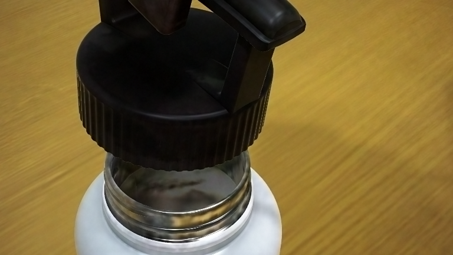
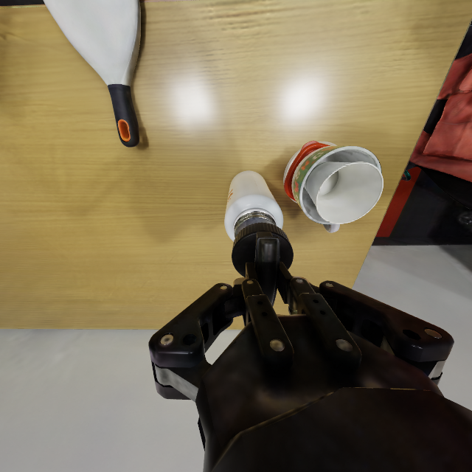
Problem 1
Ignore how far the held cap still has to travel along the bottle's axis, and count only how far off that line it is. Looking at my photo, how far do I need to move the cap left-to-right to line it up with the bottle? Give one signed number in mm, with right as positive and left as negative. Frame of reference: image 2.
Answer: -3 mm

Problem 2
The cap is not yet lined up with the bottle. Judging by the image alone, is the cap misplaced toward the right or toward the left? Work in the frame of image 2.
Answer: Toward the right

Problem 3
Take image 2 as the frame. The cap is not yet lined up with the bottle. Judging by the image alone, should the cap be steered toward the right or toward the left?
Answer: Toward the left

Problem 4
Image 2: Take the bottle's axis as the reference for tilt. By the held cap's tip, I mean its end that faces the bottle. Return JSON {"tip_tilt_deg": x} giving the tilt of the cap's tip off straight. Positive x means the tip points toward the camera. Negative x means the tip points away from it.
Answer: {"tip_tilt_deg": -3}

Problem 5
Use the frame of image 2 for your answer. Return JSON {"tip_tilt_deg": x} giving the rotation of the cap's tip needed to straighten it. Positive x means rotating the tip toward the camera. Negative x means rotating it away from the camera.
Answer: {"tip_tilt_deg": 3}

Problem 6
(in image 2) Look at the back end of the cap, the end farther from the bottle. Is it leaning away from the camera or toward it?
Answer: Toward it
